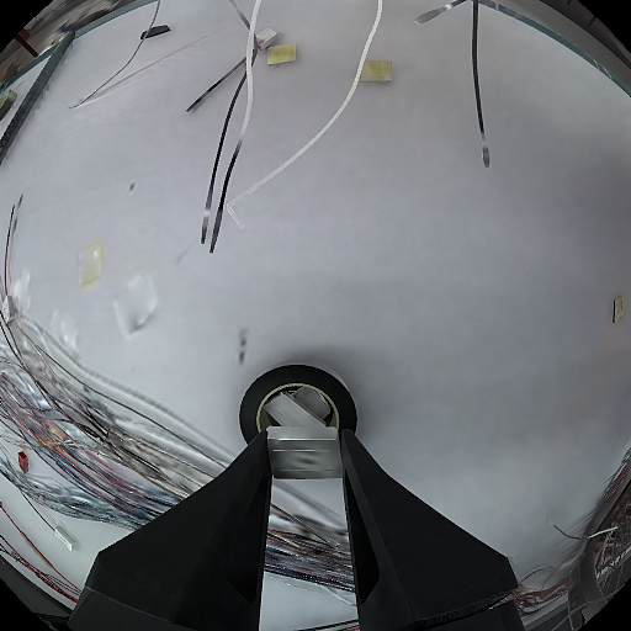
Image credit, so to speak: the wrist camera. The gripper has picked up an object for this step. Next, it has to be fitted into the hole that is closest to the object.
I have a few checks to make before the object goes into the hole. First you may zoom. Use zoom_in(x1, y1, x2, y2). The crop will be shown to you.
zoom_in(220, 330, 400, 510)
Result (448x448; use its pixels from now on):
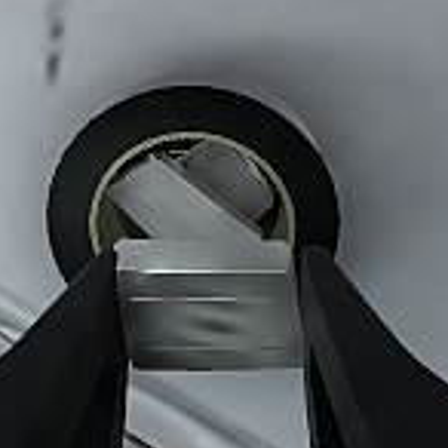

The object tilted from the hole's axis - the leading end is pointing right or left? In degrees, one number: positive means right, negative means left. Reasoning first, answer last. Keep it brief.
Leading end at (214, 289)
10 mm back along its center line: (213, 331)
If it were straight, that would be at (212, 319)
The difference has a component of 1.8 px right
At about 7.01 px/mm, that's 1.8 / 7.01 = 0.3 mm
Its back end leans asin(0.3 / 10) = 2° that way, so its leading end points left
=> -2

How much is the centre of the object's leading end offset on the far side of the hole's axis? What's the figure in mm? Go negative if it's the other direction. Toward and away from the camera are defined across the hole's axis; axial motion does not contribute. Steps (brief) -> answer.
Leading end at (214, 289), hole at (191, 231)
Gap along the axis ≈ 26.4 mm
Pushed straight in, it lands at (217, 230)
Its miss has a component of 3.2 px toward the camera
Scale that way ≈ 4.77 px/mm
Offset = 3.2 / 4.77 = 0.7 mm
=> -0.7

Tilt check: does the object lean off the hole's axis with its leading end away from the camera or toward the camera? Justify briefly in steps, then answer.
If it were straight, the object would be seen about 26° from end-on
It's seen about 39° from end-on
Its back end leans 39 - 26 = 13° away from the camera, so its leading end points toward the camera
=> Toward

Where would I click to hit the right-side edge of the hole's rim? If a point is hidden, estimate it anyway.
(288, 240)

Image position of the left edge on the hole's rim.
(95, 218)

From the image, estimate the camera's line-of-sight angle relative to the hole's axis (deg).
21
